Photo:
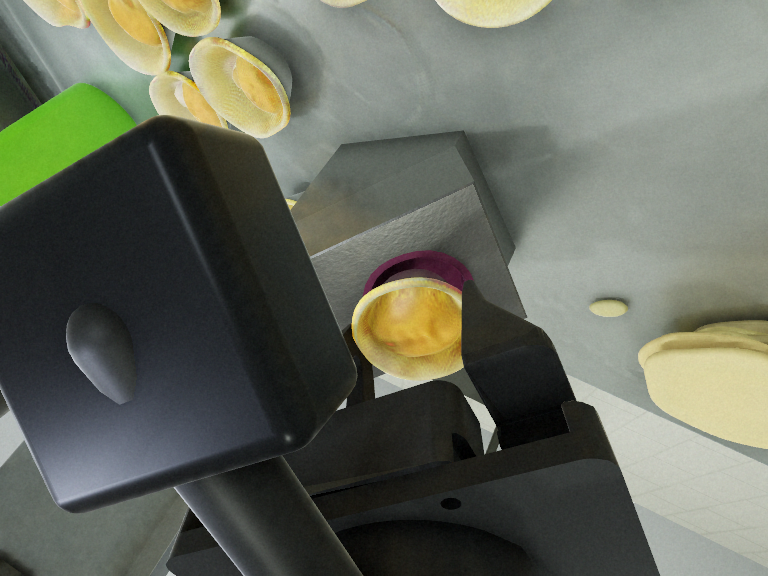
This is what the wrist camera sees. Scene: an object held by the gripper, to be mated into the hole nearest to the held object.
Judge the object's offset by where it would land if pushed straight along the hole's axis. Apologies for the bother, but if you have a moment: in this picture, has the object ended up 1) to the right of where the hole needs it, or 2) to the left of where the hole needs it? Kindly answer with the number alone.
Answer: 2
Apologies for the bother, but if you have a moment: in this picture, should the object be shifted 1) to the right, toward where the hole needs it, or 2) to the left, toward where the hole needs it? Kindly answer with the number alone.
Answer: 1
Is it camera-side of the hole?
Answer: Yes.
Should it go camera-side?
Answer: No.
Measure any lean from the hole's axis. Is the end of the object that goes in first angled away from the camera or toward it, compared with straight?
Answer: away
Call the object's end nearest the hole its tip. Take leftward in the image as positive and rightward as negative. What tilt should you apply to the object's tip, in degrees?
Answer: 6°
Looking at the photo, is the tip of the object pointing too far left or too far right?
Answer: It's pointing too far right.
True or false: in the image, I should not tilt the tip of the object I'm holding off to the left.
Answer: False
